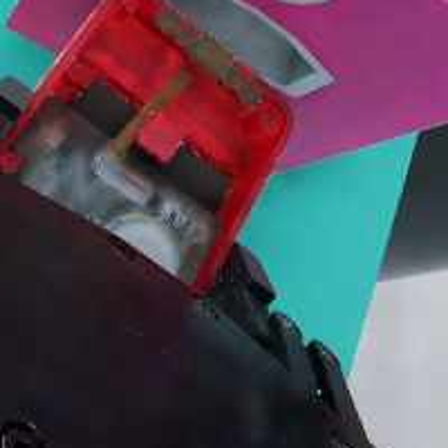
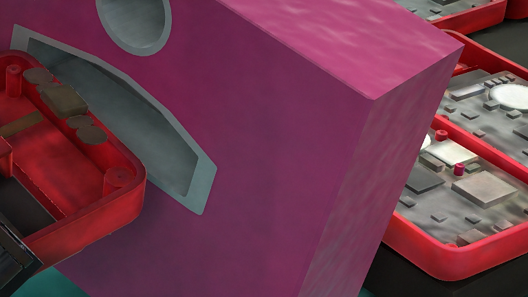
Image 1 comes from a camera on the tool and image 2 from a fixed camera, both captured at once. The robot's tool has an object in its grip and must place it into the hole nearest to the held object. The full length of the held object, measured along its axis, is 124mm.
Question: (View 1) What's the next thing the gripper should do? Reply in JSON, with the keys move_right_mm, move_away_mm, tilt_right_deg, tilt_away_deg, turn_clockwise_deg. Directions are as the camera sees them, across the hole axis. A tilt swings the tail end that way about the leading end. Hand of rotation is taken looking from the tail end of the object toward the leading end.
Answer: {"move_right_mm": 0.2, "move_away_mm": -0.3, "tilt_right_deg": 13, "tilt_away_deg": -6, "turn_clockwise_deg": 0}
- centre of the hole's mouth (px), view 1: [219, 22]
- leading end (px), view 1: [210, 48]
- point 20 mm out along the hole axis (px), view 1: [200, 81]
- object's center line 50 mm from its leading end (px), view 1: [111, 204]
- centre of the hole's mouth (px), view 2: [108, 106]
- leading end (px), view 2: [85, 118]
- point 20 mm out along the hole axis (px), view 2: [56, 131]
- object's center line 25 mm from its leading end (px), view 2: [6, 155]
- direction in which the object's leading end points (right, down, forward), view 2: [0.74, -0.39, 0.55]
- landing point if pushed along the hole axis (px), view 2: [107, 107]
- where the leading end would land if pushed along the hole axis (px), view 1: [218, 23]
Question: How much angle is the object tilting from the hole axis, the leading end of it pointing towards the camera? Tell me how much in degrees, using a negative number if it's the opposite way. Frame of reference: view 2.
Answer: 14
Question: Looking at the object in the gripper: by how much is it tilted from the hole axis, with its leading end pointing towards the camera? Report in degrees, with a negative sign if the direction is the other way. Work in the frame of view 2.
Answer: 14
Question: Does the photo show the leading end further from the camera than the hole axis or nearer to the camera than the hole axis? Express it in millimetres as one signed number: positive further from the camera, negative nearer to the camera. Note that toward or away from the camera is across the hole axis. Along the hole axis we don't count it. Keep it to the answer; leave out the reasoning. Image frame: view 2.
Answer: 0.4
